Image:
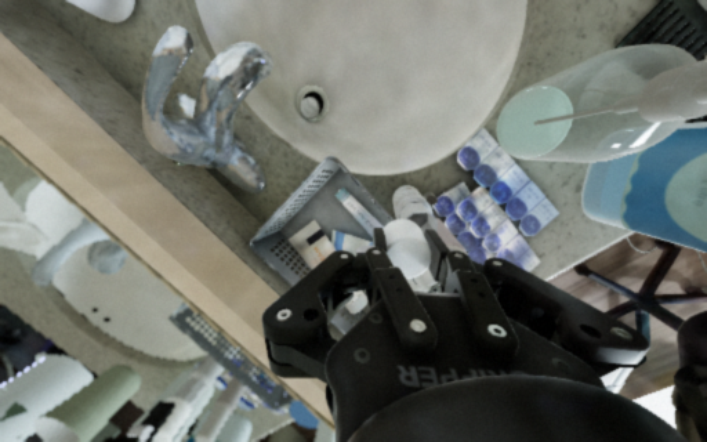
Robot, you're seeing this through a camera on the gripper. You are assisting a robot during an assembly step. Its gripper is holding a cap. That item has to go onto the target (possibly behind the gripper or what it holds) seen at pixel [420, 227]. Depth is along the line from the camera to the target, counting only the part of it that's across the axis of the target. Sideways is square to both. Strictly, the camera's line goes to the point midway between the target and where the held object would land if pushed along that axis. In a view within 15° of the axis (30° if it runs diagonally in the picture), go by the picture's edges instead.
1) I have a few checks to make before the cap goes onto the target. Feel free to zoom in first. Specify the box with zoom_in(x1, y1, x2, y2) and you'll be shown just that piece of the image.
zoom_in(310, 160, 450, 300)
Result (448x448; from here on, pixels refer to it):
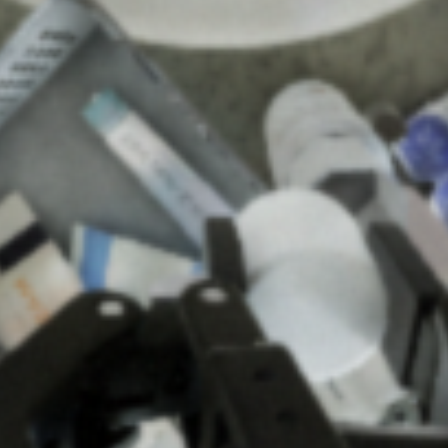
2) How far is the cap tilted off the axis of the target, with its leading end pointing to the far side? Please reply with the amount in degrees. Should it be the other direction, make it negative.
-5
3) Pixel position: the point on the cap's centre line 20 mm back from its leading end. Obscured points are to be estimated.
(302, 286)
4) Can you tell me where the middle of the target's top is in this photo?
(352, 215)
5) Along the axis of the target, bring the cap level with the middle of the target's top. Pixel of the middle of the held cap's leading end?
(289, 243)
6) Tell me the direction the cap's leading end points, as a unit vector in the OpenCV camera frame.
[0.07, -0.36, 0.93]
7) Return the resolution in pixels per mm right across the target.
4.0
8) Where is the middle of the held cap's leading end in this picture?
(291, 249)
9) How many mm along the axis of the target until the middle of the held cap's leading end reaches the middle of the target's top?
Unclear from this far: about 0 to 11 mm. A closer look would help.
